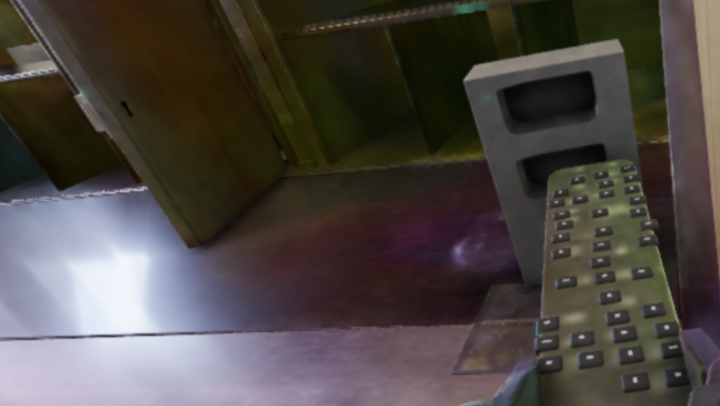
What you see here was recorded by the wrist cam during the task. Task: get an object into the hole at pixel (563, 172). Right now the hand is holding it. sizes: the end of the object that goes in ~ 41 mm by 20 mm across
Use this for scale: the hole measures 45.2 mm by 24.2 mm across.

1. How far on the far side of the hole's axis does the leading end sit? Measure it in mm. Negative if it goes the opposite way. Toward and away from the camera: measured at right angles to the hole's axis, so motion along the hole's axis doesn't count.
-1.4

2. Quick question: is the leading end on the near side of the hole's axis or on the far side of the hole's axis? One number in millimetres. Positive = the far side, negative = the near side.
-1.4

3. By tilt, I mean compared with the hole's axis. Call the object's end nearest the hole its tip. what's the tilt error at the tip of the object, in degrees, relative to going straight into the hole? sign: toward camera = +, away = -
+3°

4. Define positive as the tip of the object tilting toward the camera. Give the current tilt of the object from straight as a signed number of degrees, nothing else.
3

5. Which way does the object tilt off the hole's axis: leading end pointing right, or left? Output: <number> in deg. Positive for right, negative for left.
0

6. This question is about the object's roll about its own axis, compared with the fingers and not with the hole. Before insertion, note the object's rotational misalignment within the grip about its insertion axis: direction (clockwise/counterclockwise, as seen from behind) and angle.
Clockwise, 2°

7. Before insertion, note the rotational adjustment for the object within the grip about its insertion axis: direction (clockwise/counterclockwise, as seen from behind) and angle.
Counterclockwise, 2°

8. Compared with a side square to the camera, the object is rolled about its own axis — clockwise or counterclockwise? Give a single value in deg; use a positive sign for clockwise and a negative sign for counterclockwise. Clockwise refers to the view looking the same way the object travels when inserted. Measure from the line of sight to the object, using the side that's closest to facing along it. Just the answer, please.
-4

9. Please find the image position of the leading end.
(593, 179)

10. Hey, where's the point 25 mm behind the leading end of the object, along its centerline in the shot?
(596, 206)

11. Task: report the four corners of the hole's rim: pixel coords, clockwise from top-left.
(514, 158), (603, 142), (611, 185), (525, 200)

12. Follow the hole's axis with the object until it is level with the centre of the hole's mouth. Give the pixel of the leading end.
(592, 168)

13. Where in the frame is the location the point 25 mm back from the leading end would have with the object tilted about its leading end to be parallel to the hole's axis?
(595, 203)
